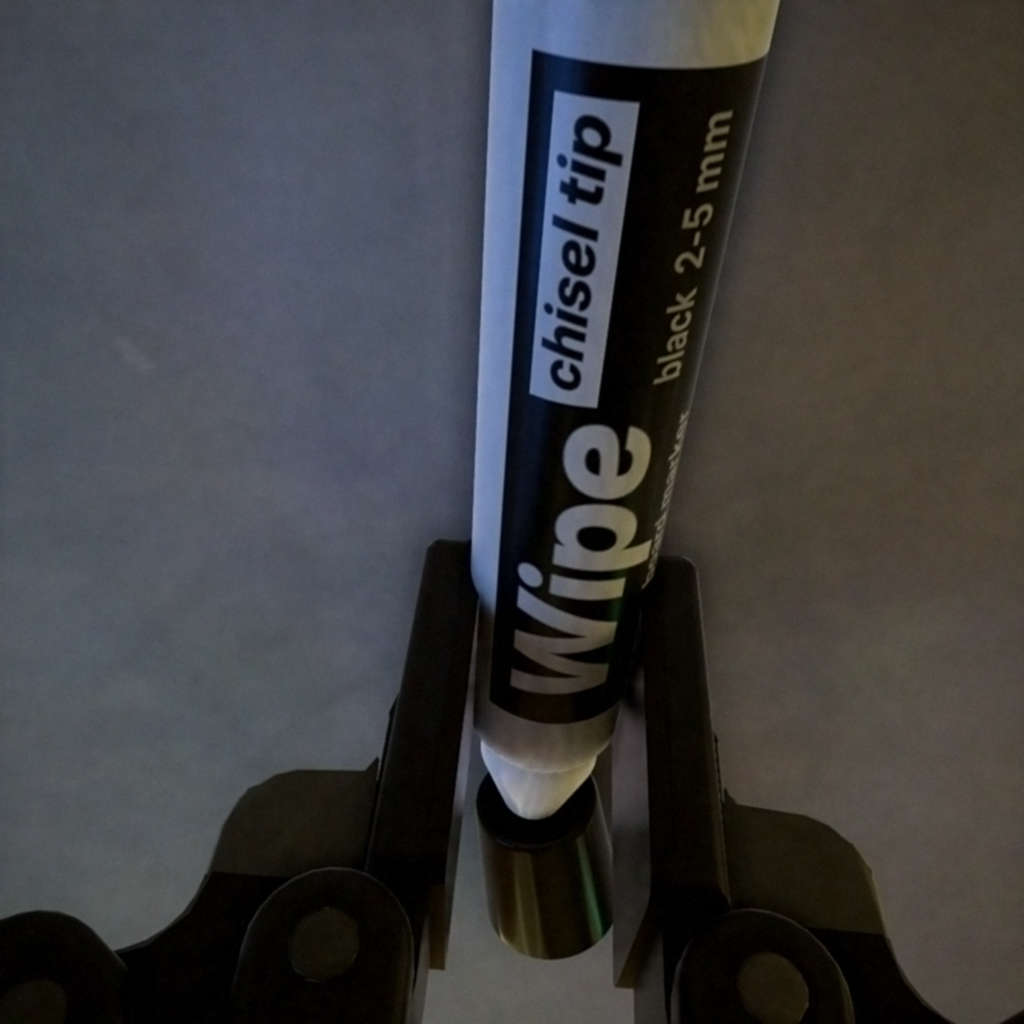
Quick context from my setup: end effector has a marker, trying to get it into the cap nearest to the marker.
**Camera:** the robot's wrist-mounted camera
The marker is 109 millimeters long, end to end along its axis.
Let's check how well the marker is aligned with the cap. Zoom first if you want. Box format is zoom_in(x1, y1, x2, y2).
zoom_in(300, 400, 800, 900)
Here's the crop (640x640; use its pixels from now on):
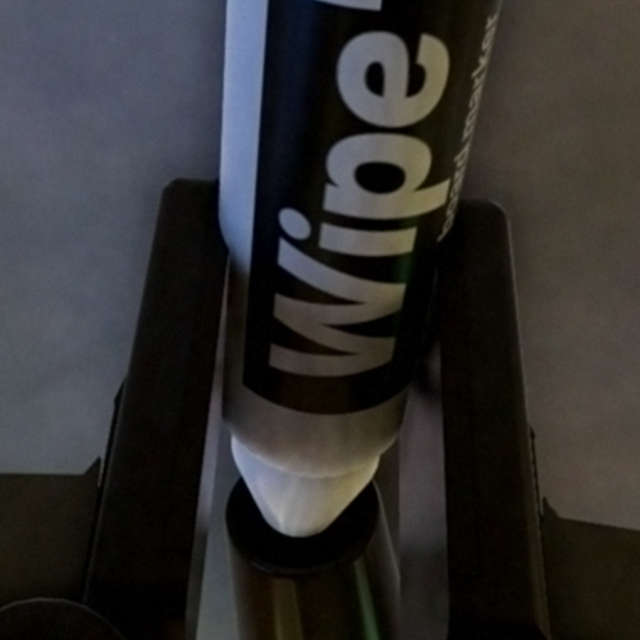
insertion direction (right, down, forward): [0.13, 0.83, 0.55]
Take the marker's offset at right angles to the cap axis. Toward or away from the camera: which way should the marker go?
Away from the camera
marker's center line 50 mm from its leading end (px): (347, 118)
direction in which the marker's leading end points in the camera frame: [-0.06, 0.77, 0.63]
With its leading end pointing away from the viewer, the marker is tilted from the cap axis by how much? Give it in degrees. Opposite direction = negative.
7
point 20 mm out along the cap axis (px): (277, 368)
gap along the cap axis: 1.8 mm
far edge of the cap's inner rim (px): (292, 452)
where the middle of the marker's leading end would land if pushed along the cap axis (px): (300, 512)
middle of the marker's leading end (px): (298, 501)
